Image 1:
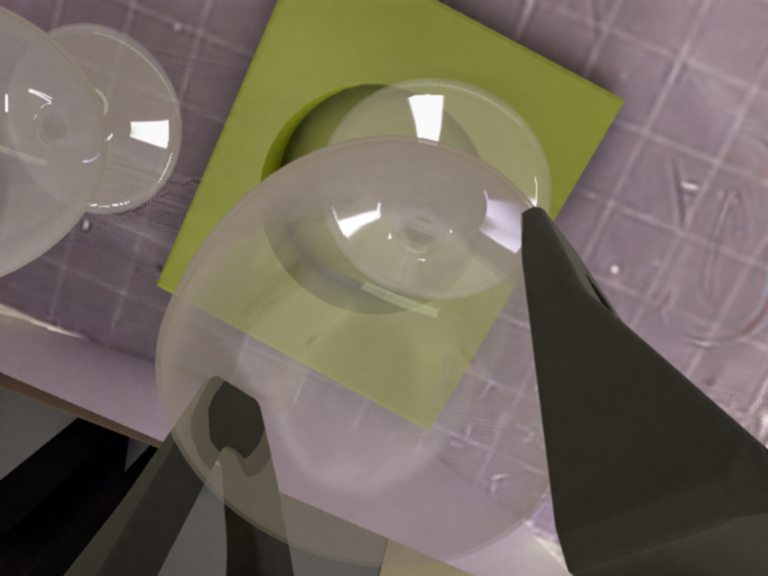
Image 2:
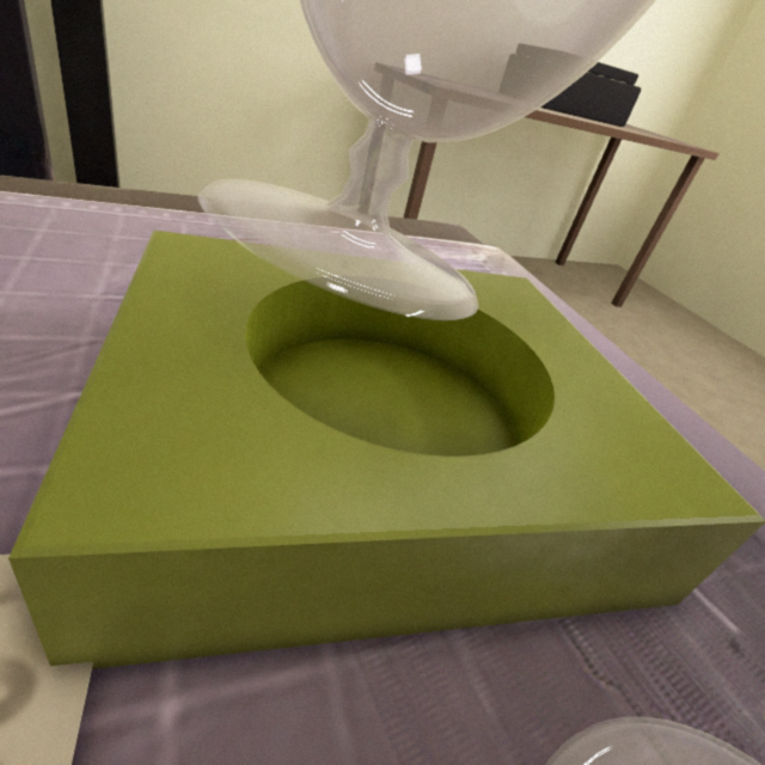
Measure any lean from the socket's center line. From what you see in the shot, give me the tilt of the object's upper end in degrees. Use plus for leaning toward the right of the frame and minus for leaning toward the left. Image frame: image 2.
9°

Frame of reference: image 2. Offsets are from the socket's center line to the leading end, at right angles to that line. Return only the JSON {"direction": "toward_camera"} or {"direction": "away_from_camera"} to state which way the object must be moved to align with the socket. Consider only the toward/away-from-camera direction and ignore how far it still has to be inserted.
{"direction": "toward_camera"}

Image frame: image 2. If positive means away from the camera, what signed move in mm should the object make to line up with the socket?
-11 mm

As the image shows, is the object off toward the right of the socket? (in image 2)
No

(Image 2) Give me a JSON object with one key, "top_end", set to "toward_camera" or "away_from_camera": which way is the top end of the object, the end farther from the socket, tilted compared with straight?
{"top_end": "away_from_camera"}

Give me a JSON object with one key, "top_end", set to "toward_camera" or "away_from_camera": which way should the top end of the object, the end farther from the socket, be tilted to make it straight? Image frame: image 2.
{"top_end": "toward_camera"}

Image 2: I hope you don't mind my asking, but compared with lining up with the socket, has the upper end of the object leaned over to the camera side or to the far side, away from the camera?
Far side
